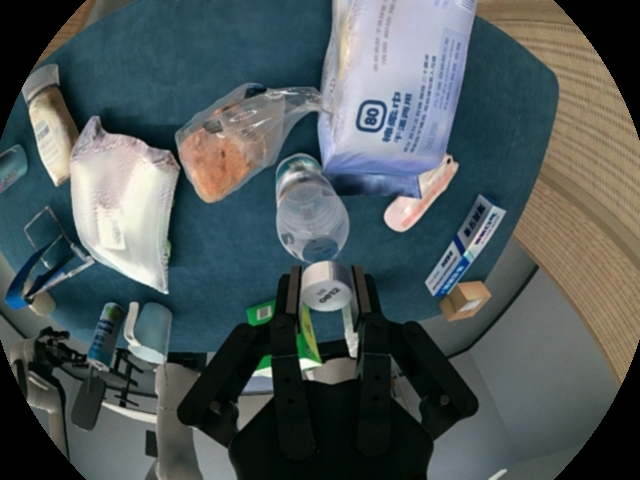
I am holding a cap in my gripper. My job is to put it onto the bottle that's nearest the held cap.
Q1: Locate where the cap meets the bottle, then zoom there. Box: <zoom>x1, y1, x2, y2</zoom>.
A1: <zoom>280, 230, 380, 330</zoom>
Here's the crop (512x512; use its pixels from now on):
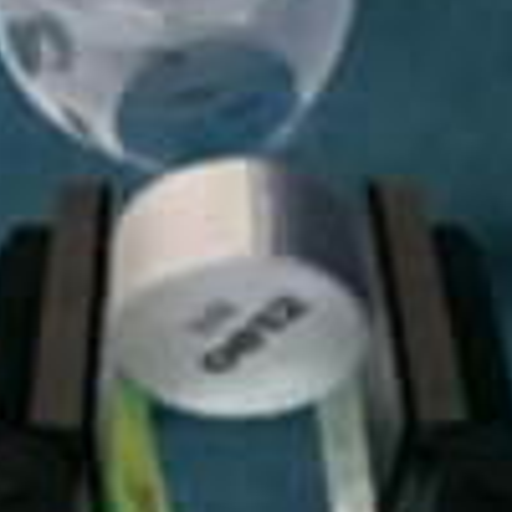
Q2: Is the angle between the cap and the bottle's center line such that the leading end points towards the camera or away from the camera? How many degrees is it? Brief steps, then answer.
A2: Leading end at (238, 243)
10 mm back along its center line: (240, 306)
If it were straight, that would be at (255, 305)
The difference has a component of 2.3 px towards the camera
At about 5.19 px/mm, that's 2.3 / 5.19 = 0.4 mm
Its back end leans asin(0.4 / 10) = 2° that way, so its leading end points away from the camera
So: away, 2°
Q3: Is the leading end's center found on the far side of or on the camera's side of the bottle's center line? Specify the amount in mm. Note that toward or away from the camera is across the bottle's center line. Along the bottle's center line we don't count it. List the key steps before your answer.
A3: Leading end at (238, 243), bottle at (228, 181)
Gap along the axis ≈ 7.5 mm
Pushed straight on, it lands at (226, 200)
Its miss has a component of 17.9 px away from the camera
Scale that way ≈ 5.42 px/mm
Offset = 17.9 / 5.42 = 3.3 mm
So: far side, 3.3 mm
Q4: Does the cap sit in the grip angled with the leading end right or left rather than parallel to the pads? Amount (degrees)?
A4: 0°
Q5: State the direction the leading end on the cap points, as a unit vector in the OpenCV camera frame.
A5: [-0.01, -0.62, 0.79]
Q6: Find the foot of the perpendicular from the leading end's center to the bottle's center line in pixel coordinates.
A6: (241, 224)
